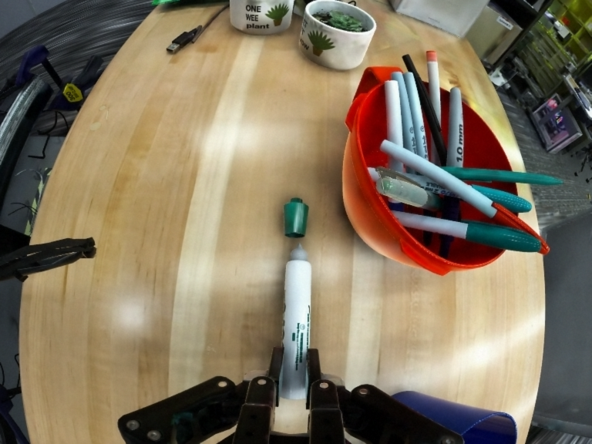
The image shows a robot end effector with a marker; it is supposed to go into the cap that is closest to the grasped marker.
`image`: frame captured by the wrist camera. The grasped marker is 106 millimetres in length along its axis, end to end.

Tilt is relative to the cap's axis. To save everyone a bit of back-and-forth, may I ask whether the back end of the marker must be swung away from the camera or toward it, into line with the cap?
Away
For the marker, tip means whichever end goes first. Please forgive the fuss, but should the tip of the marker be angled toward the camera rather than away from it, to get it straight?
Yes
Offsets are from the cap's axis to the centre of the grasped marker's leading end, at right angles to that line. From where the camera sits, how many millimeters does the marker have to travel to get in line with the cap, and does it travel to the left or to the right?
3.5 mm, to the left
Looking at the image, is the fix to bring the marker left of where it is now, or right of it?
The fix is to bring it left.
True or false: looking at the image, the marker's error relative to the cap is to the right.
True
